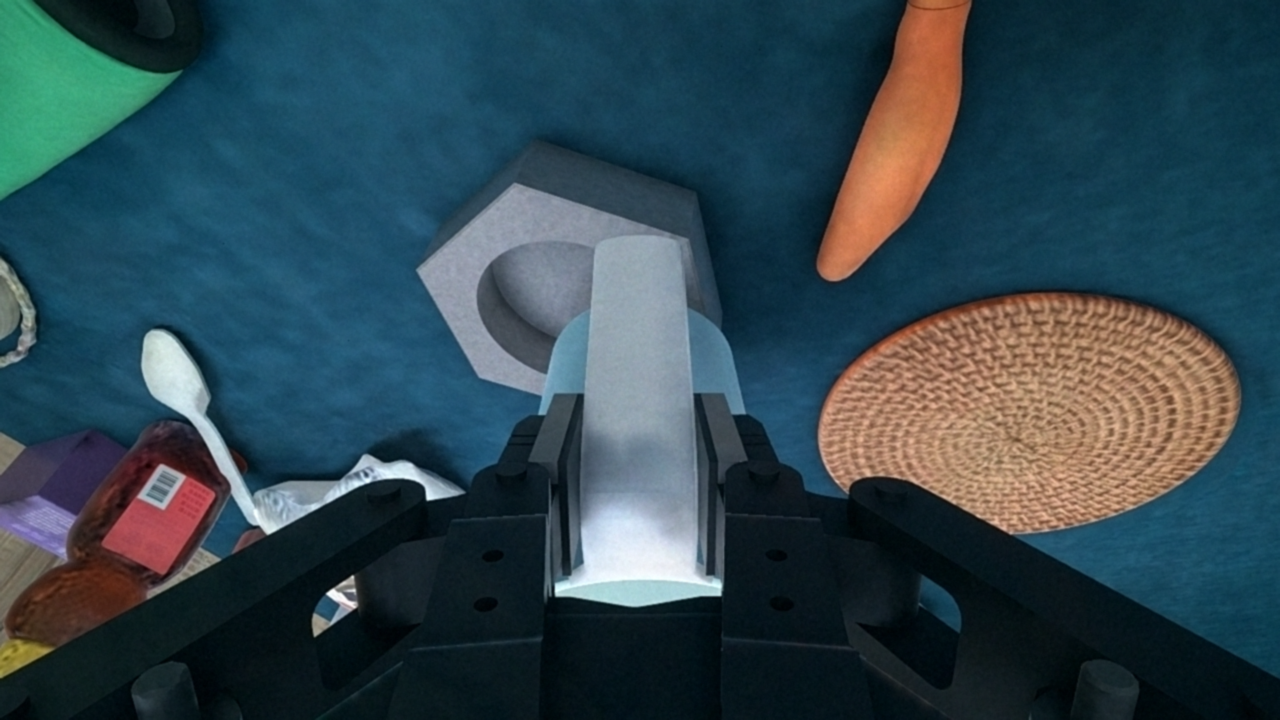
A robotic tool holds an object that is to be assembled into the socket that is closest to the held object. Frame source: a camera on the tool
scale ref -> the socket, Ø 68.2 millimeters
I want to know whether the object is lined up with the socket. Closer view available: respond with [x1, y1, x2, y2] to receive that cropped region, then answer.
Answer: [510, 160, 1020, 670]
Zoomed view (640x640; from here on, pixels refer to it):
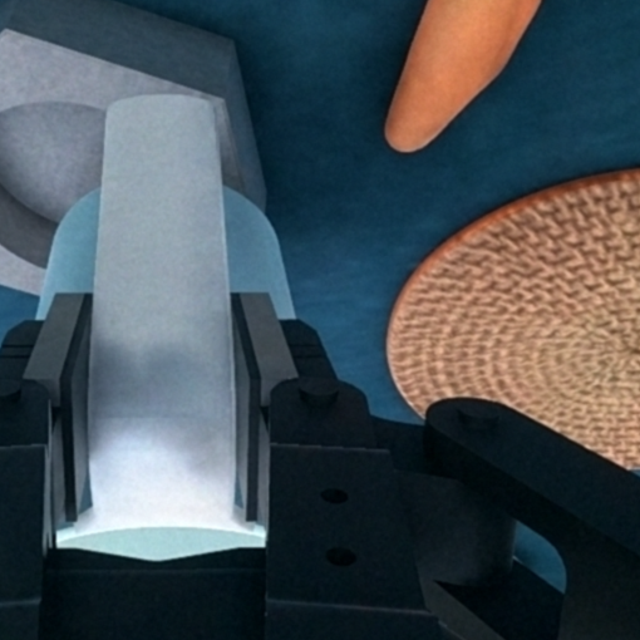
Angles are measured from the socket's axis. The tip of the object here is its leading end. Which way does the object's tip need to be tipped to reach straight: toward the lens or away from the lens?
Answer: Toward the lens, by 3.2°.
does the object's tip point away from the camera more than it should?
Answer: yes
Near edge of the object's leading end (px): (189, 170)
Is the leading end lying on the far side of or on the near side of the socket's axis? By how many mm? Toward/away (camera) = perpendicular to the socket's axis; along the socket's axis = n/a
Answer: 7 mm to the far side
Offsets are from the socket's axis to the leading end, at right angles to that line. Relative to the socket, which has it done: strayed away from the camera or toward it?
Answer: away
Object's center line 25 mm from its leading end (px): (165, 321)
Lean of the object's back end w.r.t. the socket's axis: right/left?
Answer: Right
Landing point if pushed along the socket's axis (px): (168, 238)
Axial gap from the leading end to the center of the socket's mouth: 6 mm
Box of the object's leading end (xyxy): [54, 169, 277, 325]
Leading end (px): (165, 254)
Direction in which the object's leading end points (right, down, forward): [0.00, -0.71, 0.70]
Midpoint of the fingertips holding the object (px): (161, 360)
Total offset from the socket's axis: 29 mm
